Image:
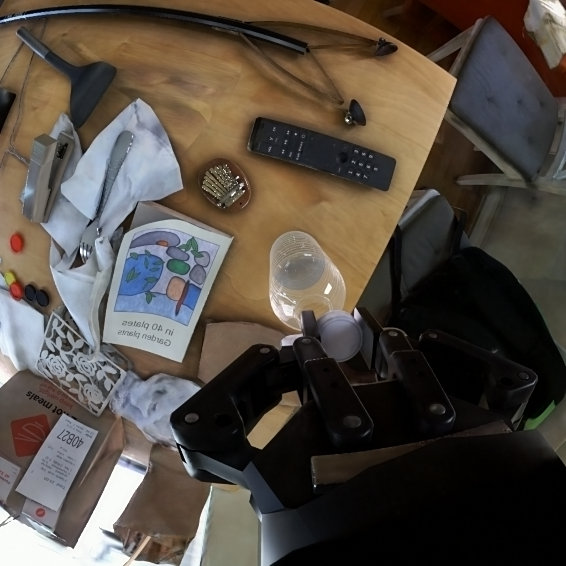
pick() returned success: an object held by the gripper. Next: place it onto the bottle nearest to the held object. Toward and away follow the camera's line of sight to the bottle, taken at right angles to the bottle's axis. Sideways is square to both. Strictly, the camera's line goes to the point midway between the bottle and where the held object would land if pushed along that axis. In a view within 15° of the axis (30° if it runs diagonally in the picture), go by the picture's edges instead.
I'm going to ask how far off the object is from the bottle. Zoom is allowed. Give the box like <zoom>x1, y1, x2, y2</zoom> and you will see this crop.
<zoom>270, 260, 370, 360</zoom>
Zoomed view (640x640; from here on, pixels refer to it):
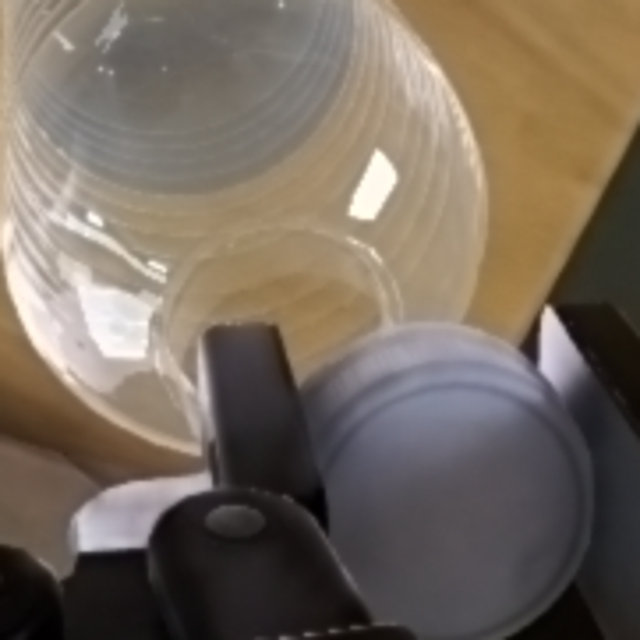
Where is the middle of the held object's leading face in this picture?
[420, 472]
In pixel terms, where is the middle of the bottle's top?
[280, 339]
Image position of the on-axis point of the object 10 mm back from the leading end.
[441, 509]
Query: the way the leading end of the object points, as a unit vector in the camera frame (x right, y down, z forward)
[-0.01, -0.15, 0.99]
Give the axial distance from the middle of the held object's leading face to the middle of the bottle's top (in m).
0.036 m
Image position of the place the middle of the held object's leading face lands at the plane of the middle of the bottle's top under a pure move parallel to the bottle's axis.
[355, 316]
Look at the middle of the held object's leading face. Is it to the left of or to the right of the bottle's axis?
right
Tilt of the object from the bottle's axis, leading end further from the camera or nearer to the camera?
further
